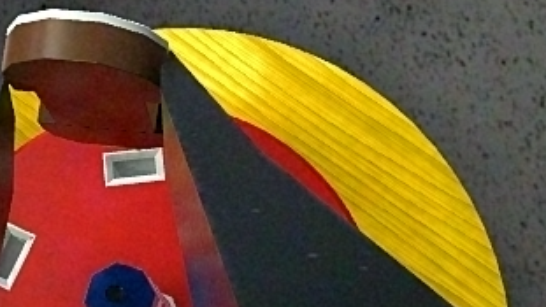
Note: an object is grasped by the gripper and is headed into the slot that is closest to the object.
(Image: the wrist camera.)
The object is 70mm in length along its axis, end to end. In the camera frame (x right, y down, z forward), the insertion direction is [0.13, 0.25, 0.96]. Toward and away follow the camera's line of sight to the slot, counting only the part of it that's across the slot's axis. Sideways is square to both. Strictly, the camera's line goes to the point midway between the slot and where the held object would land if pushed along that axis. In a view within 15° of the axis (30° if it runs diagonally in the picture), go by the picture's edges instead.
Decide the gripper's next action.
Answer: Turn the object 12° counterclockwise, as seen from its rear end. Then guide it straight in.
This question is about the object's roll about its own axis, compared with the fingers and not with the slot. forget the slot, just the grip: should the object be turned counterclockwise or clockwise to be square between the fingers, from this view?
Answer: counterclockwise
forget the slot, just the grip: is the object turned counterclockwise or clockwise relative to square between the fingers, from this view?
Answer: clockwise
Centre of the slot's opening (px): (133,166)
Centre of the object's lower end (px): (124,145)
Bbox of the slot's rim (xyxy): [107, 151, 159, 181]
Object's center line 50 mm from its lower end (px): (92,76)
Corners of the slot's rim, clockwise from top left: (107,157), (157,151), (159,175), (109,181)
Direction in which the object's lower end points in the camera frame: [0.11, 0.22, 0.97]
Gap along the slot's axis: 17.6 mm
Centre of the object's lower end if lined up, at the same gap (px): (124,147)
